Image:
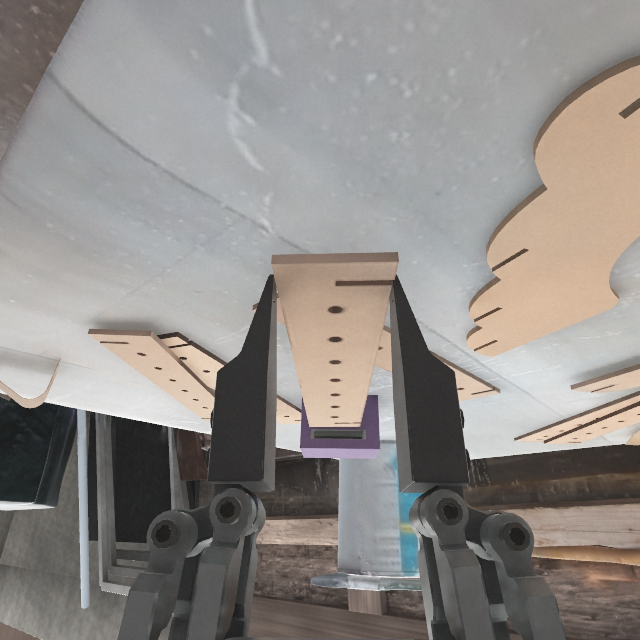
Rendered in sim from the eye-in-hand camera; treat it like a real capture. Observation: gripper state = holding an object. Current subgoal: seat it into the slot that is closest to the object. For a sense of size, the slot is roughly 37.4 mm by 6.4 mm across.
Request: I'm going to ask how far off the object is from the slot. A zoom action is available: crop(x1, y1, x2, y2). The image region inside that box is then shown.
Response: crop(290, 370, 390, 470)
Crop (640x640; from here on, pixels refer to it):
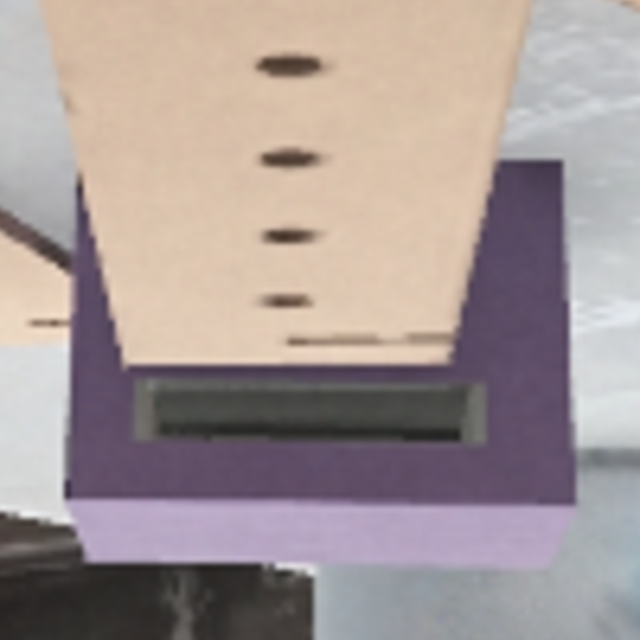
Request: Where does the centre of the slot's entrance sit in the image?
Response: (309, 411)
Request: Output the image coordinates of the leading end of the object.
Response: (286, 349)
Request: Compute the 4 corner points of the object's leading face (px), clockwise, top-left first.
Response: (124, 337), (447, 333), (449, 362), (124, 365)
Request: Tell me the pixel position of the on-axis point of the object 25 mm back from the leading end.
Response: (286, 291)
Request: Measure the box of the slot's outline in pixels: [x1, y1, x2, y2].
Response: [146, 381, 472, 441]
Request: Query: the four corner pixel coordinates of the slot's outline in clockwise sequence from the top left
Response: (148, 381), (471, 385), (472, 441), (146, 437)
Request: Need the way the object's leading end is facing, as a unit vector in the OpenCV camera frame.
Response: [0.03, 0.44, 0.90]
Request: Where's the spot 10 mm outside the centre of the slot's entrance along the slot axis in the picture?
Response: (309, 392)
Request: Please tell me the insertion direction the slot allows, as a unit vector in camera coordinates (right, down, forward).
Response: [0.04, 0.45, 0.89]
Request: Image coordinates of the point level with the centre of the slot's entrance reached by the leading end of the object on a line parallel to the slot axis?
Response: (288, 415)
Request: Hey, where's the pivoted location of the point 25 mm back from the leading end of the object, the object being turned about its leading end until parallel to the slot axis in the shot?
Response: (284, 289)
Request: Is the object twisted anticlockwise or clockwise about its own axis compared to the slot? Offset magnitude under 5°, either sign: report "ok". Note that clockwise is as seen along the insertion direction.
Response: ok
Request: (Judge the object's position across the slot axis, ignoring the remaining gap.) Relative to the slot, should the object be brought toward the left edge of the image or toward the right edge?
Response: It should be brought toward the right edge.
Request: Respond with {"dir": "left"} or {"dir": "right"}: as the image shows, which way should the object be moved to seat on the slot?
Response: {"dir": "right"}
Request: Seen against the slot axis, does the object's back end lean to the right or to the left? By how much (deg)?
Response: 0°
